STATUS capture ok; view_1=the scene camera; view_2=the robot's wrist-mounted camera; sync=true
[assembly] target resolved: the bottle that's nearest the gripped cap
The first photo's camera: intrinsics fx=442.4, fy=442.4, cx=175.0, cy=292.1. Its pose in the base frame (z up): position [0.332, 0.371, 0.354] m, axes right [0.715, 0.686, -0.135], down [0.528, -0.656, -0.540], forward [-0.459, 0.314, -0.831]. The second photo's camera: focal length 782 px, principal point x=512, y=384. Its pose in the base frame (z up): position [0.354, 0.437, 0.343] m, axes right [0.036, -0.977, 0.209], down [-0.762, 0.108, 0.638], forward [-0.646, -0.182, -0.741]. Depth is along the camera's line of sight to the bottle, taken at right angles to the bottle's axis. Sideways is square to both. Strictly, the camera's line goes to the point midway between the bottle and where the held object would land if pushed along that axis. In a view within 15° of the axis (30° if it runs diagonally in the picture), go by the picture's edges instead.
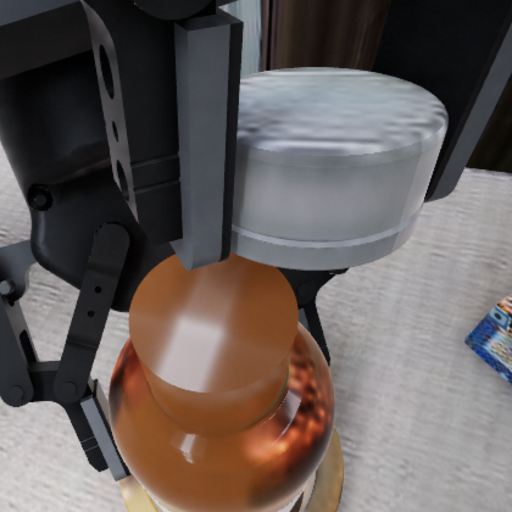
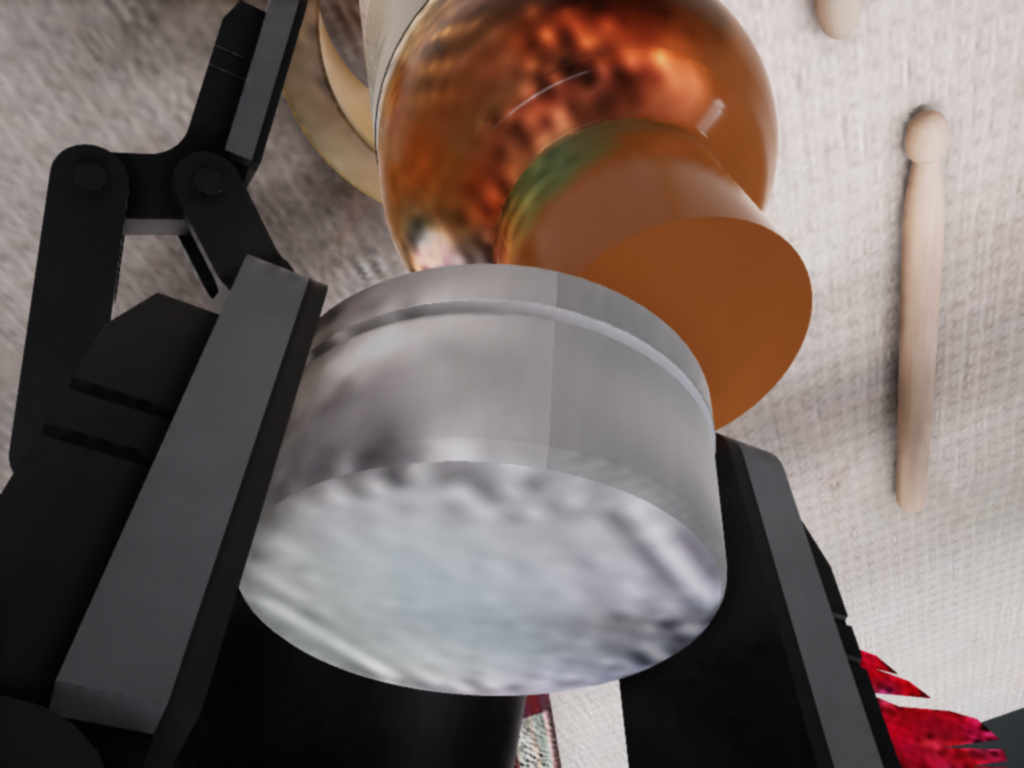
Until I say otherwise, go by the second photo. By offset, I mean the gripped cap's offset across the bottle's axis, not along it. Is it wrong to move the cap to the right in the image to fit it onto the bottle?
No
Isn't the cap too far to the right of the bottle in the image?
No
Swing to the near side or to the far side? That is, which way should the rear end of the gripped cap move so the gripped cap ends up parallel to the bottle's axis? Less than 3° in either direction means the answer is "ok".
ok
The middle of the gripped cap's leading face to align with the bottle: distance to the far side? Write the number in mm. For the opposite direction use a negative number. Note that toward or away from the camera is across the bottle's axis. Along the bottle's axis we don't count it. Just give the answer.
12
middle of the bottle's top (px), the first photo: x=211, y=311
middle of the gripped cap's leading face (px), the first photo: x=299, y=204
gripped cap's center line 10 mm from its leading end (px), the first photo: x=306, y=154
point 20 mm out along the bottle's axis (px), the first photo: x=202, y=249
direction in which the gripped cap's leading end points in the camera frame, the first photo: [0.06, 0.74, 0.67]
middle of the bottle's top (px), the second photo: x=674, y=348
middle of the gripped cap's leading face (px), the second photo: x=495, y=426
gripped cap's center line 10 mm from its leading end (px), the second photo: x=490, y=514
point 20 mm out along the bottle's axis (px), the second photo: x=748, y=471
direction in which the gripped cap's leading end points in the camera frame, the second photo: [0.03, -0.74, 0.67]
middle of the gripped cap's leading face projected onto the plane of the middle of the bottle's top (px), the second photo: x=473, y=349
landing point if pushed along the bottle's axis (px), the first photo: x=293, y=244
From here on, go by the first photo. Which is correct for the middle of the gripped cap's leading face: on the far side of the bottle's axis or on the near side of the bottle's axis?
far side
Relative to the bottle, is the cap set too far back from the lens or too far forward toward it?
Too far back from the lens, 17 mm.
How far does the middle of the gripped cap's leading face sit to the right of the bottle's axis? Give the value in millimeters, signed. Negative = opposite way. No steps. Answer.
17
